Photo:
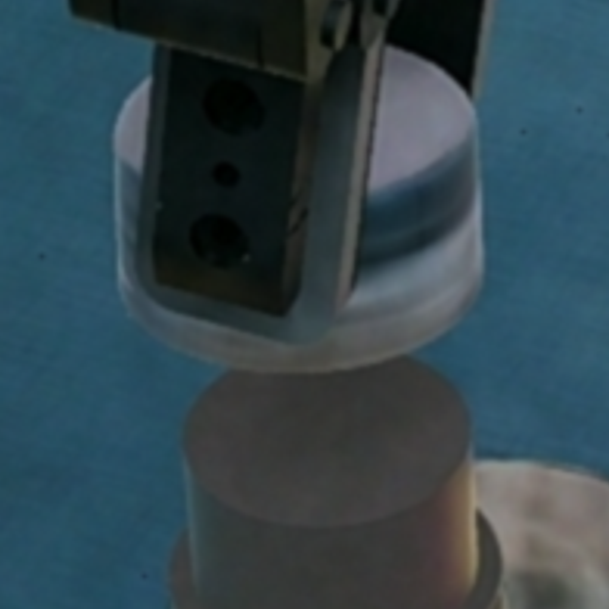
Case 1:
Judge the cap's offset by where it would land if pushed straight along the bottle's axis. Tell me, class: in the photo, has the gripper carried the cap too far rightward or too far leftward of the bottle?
It has carried it too far leftward.
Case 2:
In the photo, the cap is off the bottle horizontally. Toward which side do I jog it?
The right side
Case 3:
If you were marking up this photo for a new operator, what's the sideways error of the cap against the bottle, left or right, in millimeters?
Left, 1.7 mm
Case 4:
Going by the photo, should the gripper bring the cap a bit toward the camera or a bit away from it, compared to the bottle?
A bit toward the camera, 8.7 mm.
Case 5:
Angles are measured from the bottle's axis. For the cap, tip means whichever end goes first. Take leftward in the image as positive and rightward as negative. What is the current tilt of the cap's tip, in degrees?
2°
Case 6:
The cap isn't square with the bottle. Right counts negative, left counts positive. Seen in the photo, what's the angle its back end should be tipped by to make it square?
2°
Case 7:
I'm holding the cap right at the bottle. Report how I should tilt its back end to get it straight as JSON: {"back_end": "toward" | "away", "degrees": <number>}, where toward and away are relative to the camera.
{"back_end": "toward", "degrees": 6}
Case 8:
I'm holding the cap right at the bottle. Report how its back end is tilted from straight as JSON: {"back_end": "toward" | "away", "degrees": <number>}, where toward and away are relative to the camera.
{"back_end": "away", "degrees": 6}
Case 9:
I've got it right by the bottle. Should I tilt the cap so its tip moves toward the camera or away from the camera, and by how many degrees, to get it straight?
Tip away from the camera, 6°
